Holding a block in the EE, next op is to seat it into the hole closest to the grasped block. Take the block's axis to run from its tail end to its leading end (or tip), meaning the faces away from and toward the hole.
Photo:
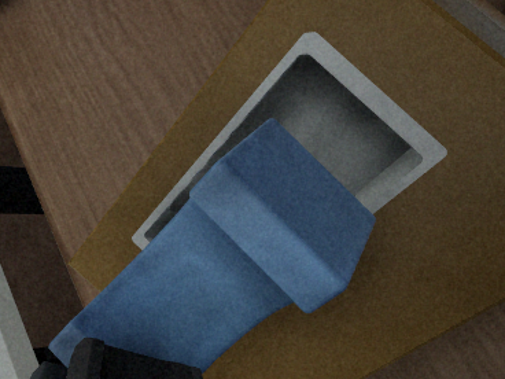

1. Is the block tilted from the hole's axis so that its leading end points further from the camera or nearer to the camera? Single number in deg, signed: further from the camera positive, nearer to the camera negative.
5
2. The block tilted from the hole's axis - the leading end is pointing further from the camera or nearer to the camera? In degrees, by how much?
Further, 5°
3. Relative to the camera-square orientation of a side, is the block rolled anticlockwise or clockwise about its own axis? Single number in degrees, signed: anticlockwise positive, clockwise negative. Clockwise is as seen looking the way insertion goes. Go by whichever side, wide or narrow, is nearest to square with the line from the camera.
-10
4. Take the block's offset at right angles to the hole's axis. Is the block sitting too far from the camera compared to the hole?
Yes
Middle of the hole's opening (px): (261, 203)
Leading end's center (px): (224, 258)
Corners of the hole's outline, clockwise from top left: (302, 50), (430, 155), (230, 317), (140, 237)
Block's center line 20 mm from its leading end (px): (195, 299)
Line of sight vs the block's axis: 31°
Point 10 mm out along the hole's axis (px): (249, 221)
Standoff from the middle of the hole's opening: 21.3 mm
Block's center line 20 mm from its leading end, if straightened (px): (192, 305)
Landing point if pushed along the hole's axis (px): (251, 217)
